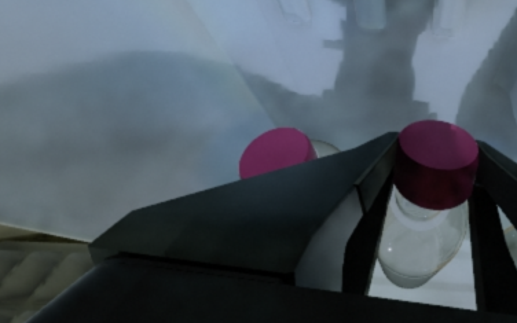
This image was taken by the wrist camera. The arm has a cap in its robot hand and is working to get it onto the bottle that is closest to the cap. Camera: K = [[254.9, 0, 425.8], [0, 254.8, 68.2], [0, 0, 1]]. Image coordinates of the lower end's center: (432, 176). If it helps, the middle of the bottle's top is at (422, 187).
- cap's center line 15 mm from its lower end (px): (438, 143)
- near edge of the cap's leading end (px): (424, 209)
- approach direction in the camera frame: [-0.08, 0.68, 0.73]
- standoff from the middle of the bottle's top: 2.81 cm
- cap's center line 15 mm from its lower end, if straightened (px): (436, 159)
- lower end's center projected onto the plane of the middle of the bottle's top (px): (426, 198)

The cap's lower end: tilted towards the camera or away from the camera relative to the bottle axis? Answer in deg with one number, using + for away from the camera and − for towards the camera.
-27

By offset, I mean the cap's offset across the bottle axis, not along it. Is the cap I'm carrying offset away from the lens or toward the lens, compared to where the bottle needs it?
It's offset toward the lens.

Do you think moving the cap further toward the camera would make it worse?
Yes
